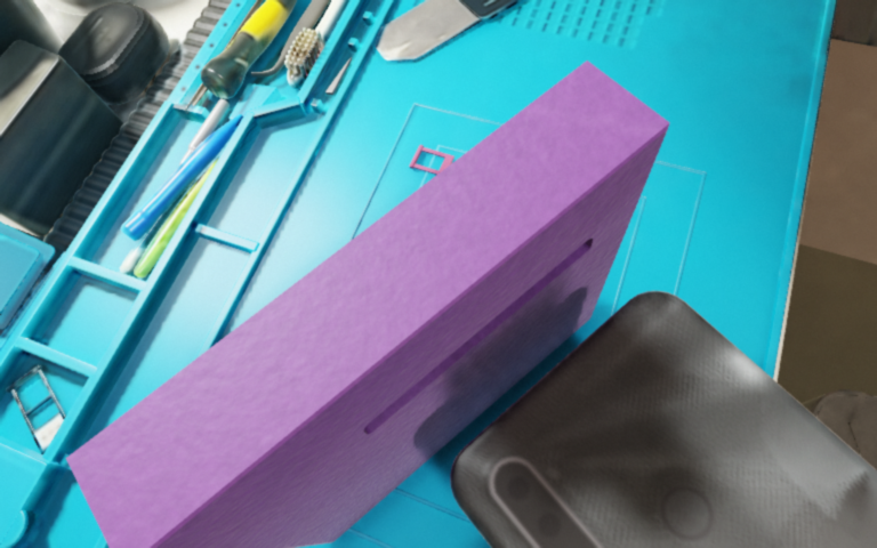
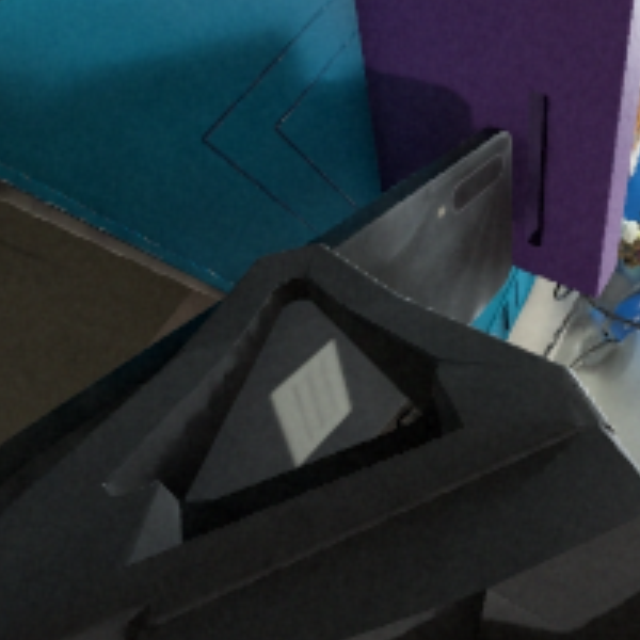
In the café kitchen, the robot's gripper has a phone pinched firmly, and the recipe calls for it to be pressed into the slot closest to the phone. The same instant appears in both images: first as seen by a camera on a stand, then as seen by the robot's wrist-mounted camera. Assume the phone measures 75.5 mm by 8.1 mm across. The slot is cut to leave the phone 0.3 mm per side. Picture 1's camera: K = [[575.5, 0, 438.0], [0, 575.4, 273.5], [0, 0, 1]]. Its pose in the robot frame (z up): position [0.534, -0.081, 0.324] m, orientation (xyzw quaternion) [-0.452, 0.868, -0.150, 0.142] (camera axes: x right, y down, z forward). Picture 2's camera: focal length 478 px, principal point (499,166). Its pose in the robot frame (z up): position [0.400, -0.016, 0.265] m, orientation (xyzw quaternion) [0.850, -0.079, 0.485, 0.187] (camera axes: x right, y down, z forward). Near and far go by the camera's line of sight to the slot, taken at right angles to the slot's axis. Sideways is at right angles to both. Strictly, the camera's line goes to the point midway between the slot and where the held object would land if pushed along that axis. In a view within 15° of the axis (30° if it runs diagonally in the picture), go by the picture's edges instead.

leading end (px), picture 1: (548,372)
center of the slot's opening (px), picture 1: (483,333)
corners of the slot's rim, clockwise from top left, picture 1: (360,430), (594,234), (590,249), (368,435)
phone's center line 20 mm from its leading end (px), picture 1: (607,434)
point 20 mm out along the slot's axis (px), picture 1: (538,393)
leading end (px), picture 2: (506,203)
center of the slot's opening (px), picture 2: (536,175)
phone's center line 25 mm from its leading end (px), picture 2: (473,234)
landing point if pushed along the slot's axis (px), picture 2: (525,185)
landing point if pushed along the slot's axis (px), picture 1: (502,323)
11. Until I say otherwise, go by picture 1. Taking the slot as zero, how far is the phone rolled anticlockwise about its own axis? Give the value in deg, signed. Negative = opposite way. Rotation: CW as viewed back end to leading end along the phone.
0.7
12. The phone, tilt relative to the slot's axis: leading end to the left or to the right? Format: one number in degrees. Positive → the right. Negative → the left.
-0.4
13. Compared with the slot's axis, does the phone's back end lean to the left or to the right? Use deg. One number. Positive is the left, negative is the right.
-0.4
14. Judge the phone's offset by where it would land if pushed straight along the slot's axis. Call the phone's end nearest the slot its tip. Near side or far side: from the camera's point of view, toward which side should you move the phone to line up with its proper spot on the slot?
Near side
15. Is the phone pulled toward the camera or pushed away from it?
pushed
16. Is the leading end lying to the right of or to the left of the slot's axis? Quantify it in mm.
5.3 mm right
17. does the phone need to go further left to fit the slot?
yes
